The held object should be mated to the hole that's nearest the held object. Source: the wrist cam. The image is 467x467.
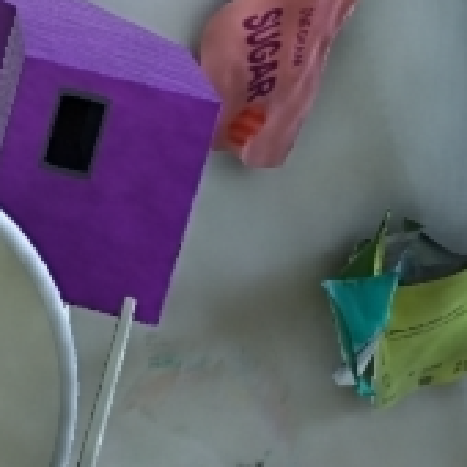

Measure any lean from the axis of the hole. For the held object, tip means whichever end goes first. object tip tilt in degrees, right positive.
10.4
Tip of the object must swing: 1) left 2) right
1
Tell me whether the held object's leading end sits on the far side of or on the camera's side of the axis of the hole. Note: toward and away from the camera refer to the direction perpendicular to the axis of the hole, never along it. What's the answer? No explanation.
Camera's side
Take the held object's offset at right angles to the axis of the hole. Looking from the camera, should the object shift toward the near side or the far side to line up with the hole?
Far side
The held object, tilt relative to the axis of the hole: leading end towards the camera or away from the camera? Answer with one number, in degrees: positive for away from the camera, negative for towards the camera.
+4.6
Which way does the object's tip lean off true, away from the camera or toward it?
Away
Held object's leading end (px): [126, 317]
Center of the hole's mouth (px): [74, 133]
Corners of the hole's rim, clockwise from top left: [62, 93], [106, 104], [87, 173], [43, 162]
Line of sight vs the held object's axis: 21.2°
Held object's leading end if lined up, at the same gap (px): [126, 331]
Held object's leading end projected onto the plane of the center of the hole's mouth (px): [74, 124]
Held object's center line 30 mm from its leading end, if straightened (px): [161, 449]
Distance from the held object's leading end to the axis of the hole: 0.0016 m
